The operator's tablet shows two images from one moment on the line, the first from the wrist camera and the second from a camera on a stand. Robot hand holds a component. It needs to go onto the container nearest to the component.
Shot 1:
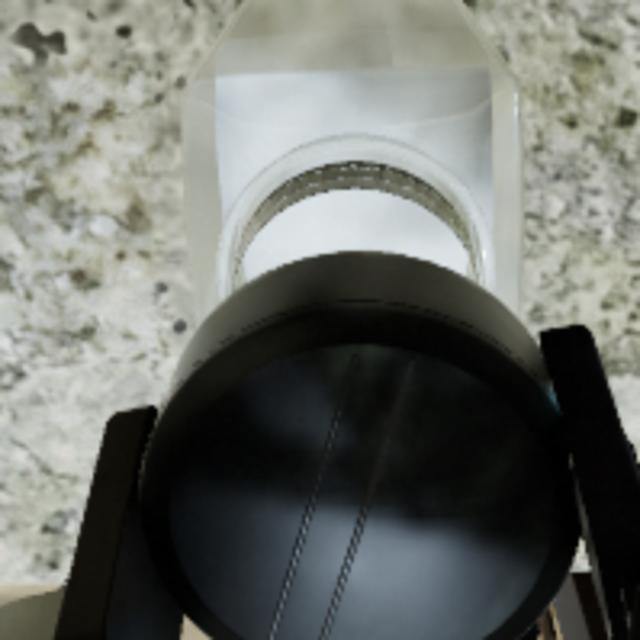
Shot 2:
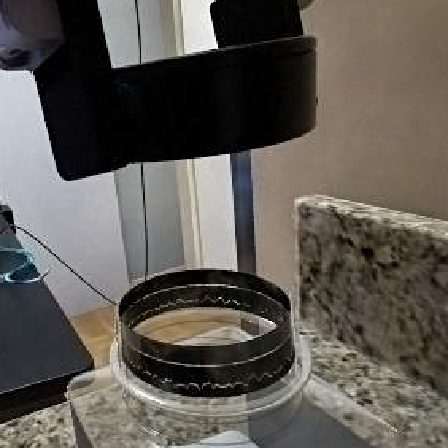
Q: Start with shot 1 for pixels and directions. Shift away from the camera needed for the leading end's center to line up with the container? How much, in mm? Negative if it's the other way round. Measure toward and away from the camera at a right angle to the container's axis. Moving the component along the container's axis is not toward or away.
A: 3

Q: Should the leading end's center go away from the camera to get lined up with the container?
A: yes

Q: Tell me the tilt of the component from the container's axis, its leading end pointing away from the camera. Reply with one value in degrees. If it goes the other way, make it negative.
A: -0.2

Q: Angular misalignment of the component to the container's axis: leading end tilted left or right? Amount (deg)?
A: right, 1.1°
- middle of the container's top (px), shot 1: [355, 306]
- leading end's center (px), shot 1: [362, 430]
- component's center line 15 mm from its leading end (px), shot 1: [361, 495]
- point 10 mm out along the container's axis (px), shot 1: [356, 331]
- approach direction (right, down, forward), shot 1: [0.00, -0.29, 0.96]
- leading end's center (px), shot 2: [189, 138]
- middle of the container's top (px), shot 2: [199, 302]
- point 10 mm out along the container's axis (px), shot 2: [196, 270]
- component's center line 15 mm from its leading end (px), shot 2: [184, 76]
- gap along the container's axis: 47 mm
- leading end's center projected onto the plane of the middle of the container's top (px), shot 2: [204, 307]
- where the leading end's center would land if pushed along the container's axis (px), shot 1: [359, 289]
